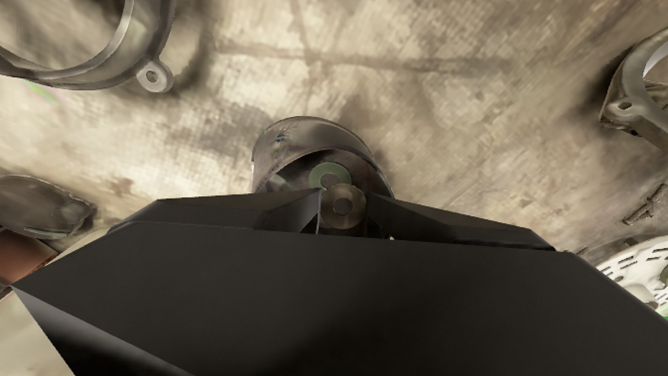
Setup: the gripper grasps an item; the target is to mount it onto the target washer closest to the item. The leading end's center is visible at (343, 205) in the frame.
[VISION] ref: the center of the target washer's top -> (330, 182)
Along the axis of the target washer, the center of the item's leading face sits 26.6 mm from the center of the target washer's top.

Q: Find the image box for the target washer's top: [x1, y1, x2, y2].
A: [308, 162, 352, 200]
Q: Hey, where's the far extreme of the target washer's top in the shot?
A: (330, 200)
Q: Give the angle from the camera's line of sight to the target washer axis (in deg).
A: 31
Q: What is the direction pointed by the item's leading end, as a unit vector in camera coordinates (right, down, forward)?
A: [-0.08, -0.24, 0.97]
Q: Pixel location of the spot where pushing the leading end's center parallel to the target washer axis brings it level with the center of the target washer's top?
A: (342, 178)
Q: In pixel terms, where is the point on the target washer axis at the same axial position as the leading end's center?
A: (328, 209)
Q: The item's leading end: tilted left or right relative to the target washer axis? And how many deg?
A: 1° right
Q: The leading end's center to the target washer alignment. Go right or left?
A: Left
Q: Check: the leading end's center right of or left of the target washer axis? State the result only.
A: Right
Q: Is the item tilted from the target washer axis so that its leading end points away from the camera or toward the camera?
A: Away
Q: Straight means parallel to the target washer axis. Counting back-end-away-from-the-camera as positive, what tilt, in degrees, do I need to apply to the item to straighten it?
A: 20 degrees
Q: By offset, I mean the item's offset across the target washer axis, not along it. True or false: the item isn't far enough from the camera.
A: True
